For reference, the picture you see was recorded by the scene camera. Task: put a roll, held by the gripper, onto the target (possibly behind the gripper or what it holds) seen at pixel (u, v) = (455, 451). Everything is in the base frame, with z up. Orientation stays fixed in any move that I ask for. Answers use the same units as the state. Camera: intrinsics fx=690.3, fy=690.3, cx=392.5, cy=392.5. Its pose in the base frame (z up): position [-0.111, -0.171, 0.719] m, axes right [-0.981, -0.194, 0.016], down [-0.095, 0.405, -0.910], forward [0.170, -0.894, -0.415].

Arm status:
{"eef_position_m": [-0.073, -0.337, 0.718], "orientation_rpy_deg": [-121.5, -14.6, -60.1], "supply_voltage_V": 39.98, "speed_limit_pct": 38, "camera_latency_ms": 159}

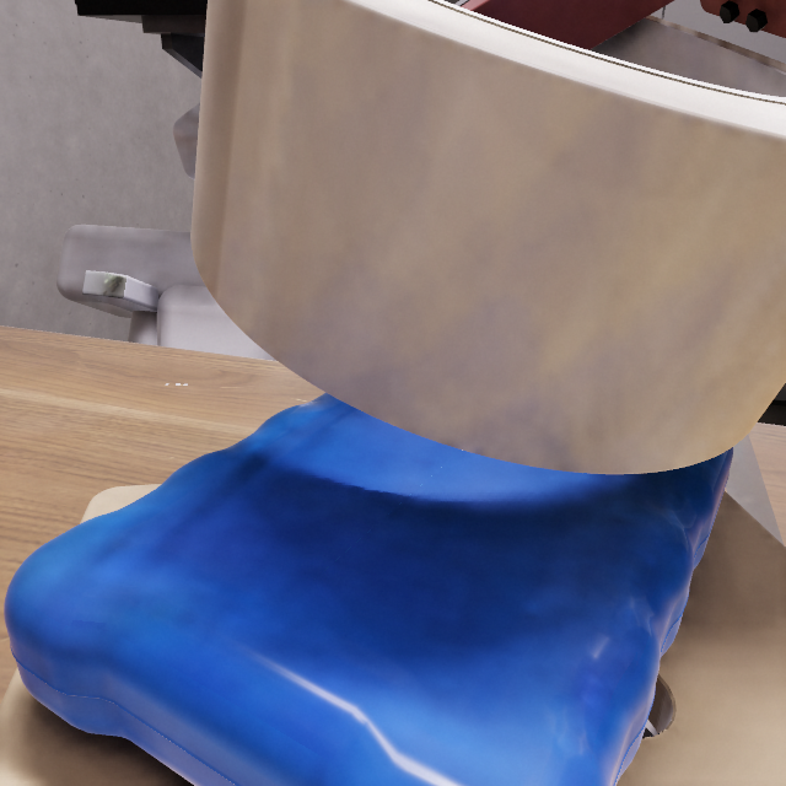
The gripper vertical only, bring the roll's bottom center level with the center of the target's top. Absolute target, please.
[-0.073, -0.337, 0.691]

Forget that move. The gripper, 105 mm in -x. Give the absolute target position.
[-0.178, -0.337, 0.718]
